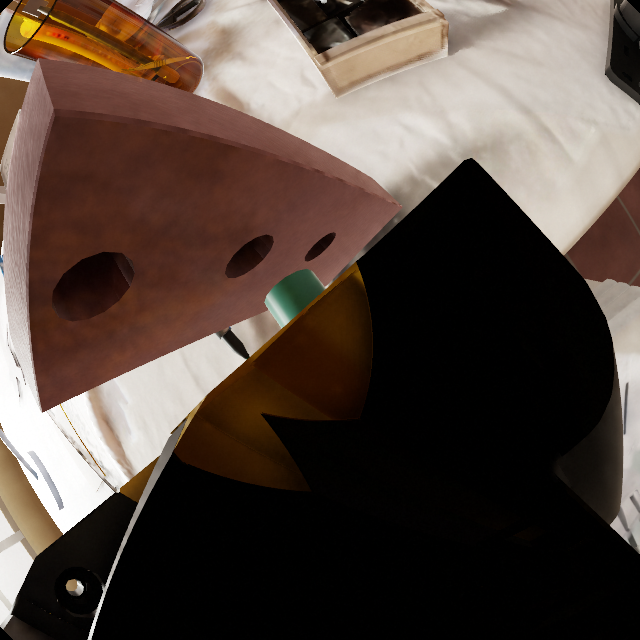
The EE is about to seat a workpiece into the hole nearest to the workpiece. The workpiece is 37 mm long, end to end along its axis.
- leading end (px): (288, 288)
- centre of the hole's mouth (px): (250, 257)
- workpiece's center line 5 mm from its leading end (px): (299, 302)
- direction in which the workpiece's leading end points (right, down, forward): [-0.57, -0.78, 0.26]
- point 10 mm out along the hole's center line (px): (271, 282)
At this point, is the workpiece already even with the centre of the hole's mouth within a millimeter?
no
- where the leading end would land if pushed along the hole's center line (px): (254, 248)
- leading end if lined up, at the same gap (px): (283, 295)
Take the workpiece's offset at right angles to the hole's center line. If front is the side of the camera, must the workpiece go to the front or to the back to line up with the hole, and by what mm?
To the back, 2.4 mm.
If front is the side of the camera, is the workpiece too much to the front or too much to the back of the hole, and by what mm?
Too much to the front, 2.4 mm.
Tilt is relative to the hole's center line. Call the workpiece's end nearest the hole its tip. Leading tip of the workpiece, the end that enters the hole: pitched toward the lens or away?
Away
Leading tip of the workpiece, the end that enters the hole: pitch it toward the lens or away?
Toward the lens
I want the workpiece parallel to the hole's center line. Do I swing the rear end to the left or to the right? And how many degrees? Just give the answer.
right, 5 deg
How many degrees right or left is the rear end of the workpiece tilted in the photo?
5° left.
